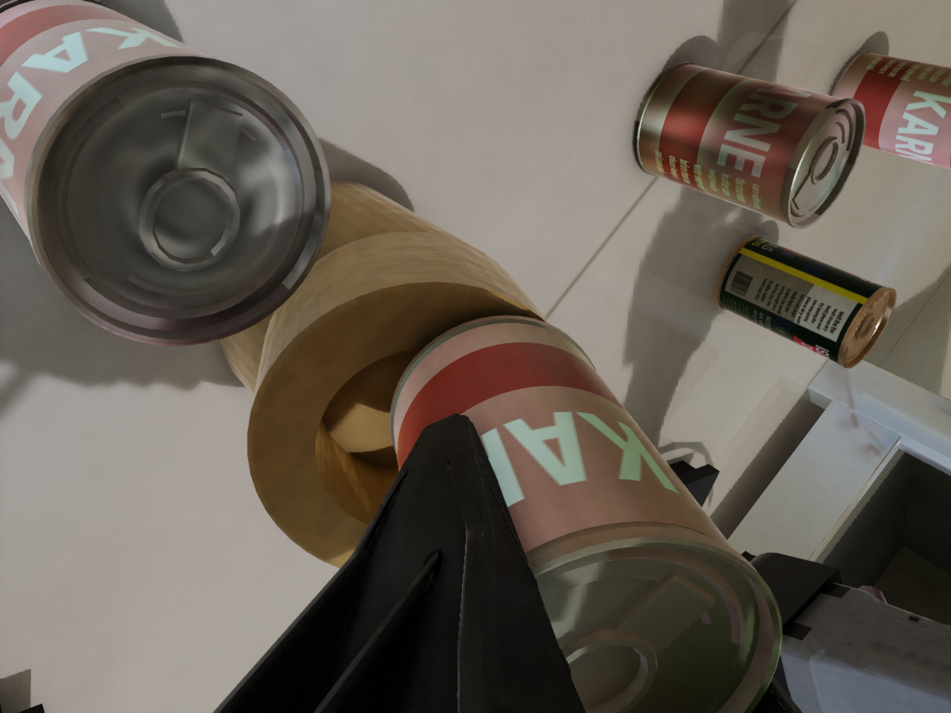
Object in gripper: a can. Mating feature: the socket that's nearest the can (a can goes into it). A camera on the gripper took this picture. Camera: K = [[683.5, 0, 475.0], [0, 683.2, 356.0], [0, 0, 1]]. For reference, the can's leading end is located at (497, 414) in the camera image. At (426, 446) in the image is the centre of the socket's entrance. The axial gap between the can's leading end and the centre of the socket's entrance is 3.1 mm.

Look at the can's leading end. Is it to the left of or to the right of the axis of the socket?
Right
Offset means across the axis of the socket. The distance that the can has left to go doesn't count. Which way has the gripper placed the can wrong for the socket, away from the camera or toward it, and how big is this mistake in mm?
Toward the camera, 4 mm.
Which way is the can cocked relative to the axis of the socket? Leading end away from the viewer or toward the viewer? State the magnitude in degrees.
Away, 1°
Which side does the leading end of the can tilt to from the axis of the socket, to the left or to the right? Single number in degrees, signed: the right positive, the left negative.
1
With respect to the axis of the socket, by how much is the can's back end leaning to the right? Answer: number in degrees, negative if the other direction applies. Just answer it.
-1
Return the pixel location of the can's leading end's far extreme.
(523, 495)
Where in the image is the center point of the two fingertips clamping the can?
(583, 485)
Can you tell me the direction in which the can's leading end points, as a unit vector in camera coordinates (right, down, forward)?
[-0.18, -0.41, 0.89]
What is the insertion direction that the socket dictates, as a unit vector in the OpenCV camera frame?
[-0.20, -0.41, 0.89]
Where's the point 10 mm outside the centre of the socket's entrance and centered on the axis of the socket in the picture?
(432, 468)
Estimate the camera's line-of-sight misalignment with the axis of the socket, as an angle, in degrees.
33°
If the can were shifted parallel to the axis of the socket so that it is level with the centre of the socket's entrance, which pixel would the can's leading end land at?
(494, 408)
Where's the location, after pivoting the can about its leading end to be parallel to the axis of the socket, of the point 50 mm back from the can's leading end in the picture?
(558, 546)
